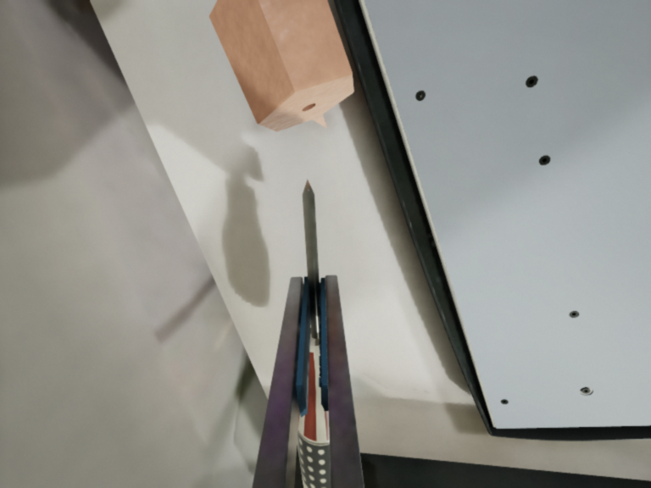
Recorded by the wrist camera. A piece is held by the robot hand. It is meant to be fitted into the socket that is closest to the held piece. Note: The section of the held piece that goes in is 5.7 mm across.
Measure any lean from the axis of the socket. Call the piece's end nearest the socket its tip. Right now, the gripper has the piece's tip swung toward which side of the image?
Right
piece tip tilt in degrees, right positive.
21
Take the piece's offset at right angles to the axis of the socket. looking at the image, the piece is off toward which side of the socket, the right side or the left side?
the left side
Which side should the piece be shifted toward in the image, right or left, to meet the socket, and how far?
Right, 12 mm
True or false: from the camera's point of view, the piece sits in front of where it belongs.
True
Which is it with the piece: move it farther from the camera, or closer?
Move it farther from the camera, 4 mm.
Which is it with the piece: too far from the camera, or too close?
Too close to the camera, 4 mm.
